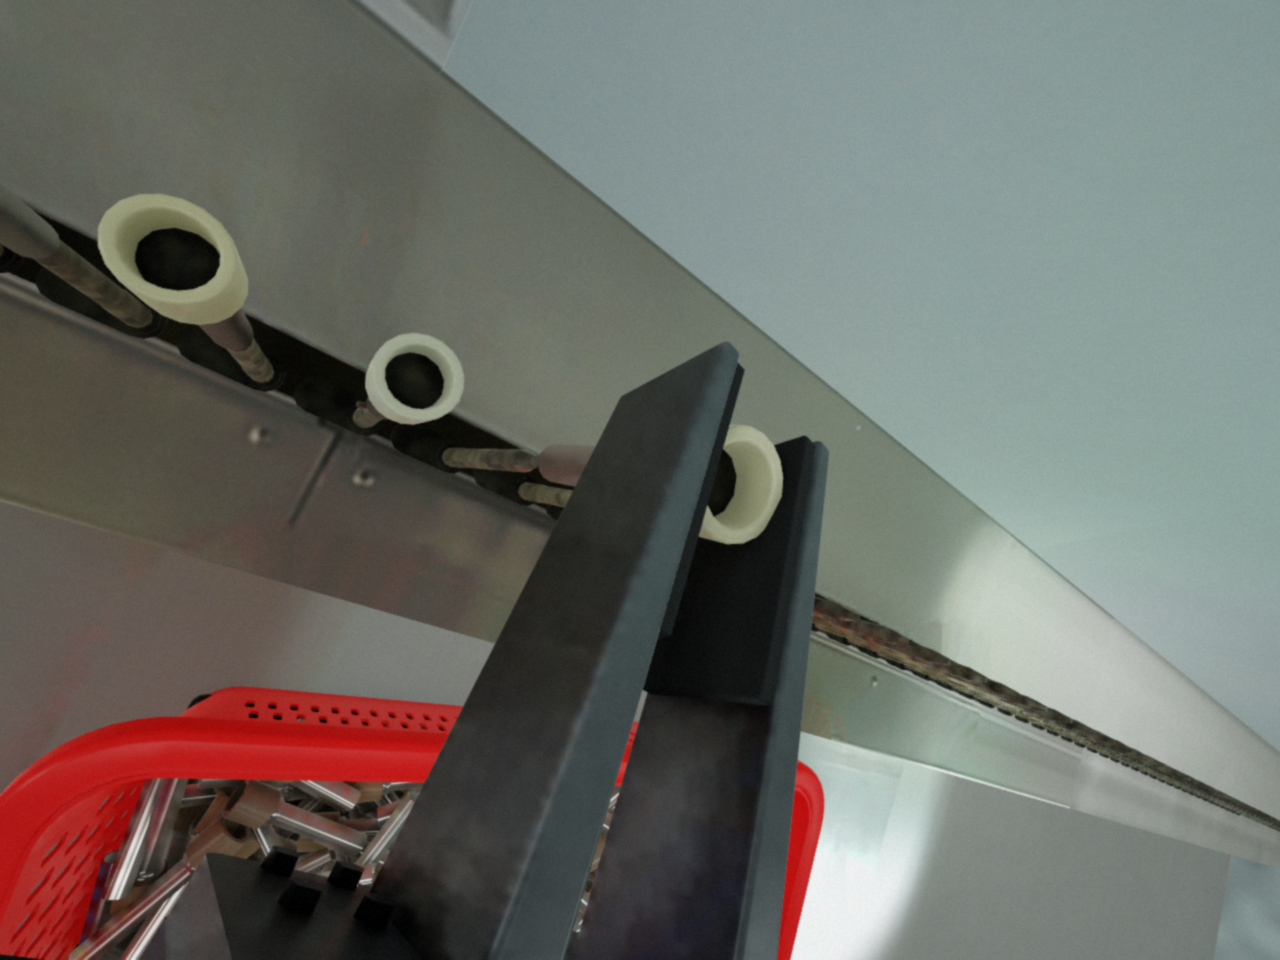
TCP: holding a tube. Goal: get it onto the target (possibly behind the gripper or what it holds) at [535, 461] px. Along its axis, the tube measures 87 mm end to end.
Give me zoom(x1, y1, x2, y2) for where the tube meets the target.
zoom(500, 410, 620, 530)
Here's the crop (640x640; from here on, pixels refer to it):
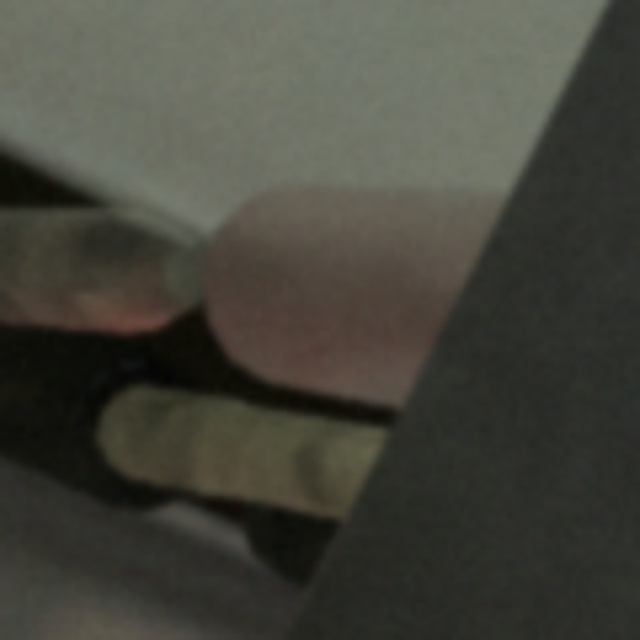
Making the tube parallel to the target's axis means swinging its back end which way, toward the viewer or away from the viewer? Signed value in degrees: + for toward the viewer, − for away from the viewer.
0
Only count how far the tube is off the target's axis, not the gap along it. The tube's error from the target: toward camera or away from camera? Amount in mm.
Toward camera, 3.8 mm.
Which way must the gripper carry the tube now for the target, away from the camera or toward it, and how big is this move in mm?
Away from the camera, 3.8 mm.
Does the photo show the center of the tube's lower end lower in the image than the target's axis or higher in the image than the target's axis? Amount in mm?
Lower, 0.3 mm
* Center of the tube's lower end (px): [299, 284]
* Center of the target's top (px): [191, 274]
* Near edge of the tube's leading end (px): [201, 279]
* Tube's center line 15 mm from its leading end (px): [404, 297]
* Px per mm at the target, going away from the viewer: 14.0
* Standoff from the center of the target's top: 28.9 mm
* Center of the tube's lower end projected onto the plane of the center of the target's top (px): [138, 276]
